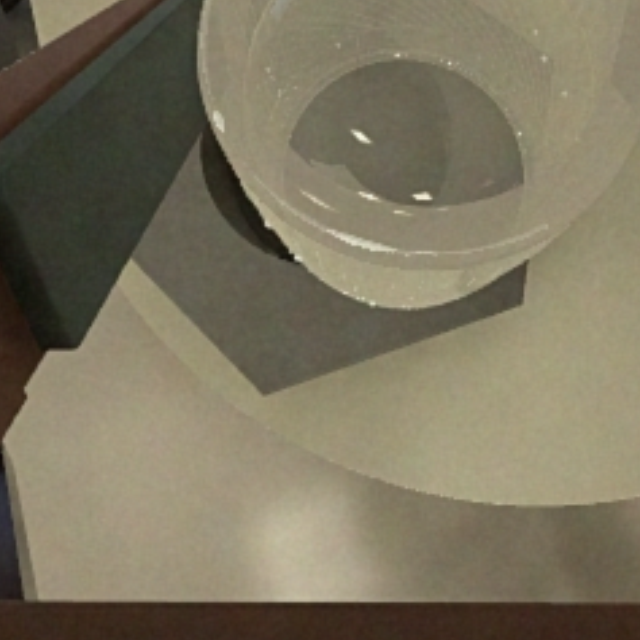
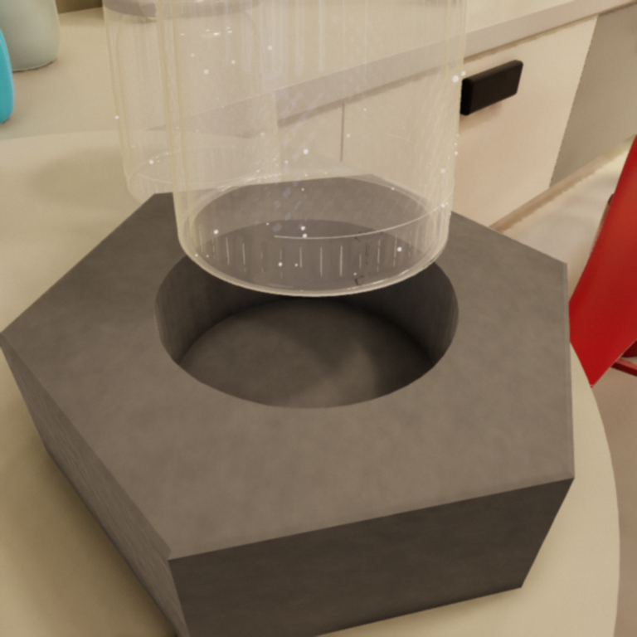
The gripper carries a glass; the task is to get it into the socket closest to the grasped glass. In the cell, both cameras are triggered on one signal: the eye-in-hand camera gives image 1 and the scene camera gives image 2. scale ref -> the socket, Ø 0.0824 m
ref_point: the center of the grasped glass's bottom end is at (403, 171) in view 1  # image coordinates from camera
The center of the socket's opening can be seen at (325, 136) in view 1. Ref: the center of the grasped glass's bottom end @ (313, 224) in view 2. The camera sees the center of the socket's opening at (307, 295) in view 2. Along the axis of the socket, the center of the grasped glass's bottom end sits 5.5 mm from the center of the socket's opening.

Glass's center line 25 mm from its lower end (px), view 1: (406, 149)
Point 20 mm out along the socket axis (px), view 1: (314, 116)
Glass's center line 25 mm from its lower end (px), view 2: (313, 144)
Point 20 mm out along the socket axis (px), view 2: (307, 232)
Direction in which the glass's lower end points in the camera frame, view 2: [0.00, 0.81, 0.59]
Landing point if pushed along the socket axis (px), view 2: (313, 239)
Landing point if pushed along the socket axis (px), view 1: (403, 175)

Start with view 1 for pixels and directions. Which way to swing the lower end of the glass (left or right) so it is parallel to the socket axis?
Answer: Right

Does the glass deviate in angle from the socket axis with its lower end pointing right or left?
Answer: Left

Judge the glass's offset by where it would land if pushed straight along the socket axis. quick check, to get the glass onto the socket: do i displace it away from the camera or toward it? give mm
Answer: away from the camera, 20.6 mm

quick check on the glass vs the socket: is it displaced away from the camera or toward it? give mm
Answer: toward the camera, 20.6 mm

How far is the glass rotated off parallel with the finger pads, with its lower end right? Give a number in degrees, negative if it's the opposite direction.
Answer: -0.3

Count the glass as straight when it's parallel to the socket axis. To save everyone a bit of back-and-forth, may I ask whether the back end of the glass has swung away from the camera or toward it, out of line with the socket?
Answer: Toward

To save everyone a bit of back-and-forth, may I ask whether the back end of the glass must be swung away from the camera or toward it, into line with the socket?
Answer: Away

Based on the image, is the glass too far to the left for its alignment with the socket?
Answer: No

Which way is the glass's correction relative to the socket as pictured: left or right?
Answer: Left
